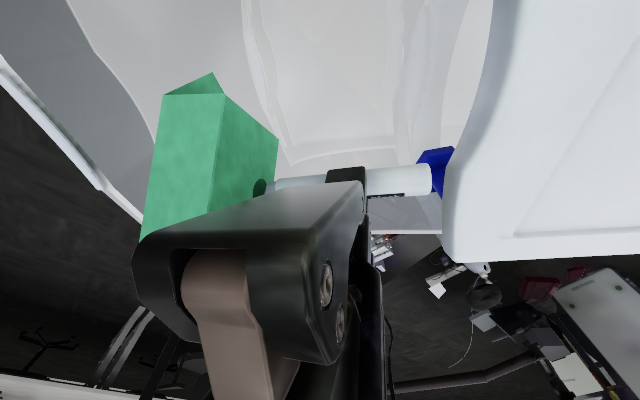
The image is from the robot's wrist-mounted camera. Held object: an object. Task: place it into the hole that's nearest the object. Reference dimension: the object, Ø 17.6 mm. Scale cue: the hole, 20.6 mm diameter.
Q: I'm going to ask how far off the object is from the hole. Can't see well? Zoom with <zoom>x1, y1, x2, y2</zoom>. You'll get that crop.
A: <zoom>200, 150, 300, 250</zoom>
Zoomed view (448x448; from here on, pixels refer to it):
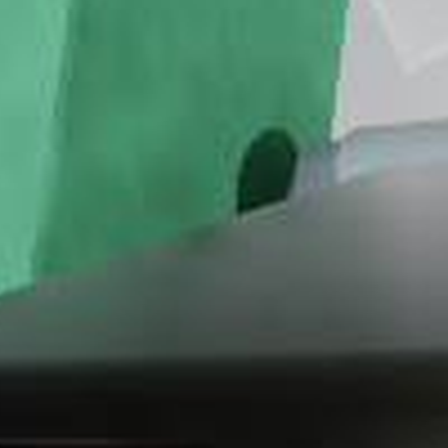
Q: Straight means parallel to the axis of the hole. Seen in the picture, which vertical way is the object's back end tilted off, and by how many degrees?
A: Up, 9°
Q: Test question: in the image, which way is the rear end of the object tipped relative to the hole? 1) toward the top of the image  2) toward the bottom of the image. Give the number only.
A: 1
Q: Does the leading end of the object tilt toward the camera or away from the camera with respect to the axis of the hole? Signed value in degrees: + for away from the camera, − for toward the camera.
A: 3
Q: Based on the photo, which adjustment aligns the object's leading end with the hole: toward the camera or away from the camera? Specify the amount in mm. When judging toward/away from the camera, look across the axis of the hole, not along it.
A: 2.4 mm away
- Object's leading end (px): [289, 193]
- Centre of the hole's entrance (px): [272, 194]
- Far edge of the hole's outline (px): [303, 197]
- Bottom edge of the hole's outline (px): [265, 260]
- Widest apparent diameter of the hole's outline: 133 px
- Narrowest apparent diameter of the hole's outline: 67 px
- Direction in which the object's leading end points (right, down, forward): [-0.95, 0.07, 0.29]
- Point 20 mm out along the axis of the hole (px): [391, 206]
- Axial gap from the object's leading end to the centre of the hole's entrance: 4.2 mm
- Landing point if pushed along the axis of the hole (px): [264, 191]
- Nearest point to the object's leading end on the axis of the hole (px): [296, 196]
